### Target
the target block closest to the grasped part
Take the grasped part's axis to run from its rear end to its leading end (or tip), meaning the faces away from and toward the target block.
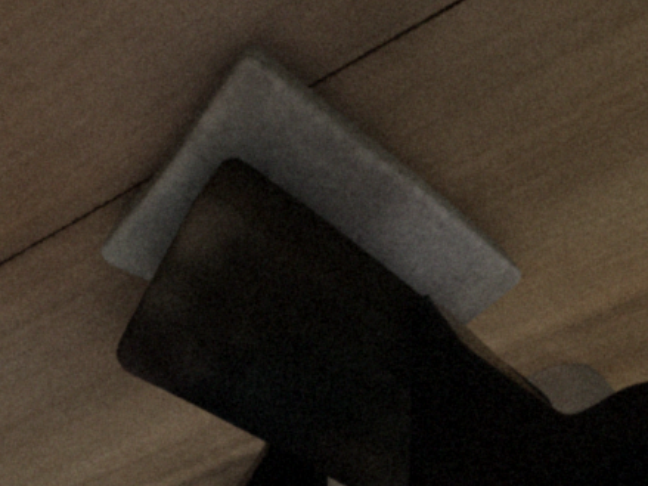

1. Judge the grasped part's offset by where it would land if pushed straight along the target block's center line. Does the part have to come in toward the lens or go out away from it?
in

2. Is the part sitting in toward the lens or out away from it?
out

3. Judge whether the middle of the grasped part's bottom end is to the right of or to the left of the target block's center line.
right

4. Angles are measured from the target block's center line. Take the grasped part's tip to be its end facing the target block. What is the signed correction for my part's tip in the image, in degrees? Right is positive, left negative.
-5.3°

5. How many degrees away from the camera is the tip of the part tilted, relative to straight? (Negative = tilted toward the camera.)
9.7°

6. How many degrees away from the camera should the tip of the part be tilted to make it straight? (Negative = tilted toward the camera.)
-9.7°
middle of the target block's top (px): [335, 272]
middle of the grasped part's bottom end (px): [365, 345]
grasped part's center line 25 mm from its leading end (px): [374, 419]
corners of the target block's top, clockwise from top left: [247, 54], [531, 280], [383, 390], [95, 261]
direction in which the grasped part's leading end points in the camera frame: [0.00, -0.41, 0.91]
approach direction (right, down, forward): [-0.12, -0.54, 0.84]
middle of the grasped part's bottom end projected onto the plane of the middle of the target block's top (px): [357, 310]
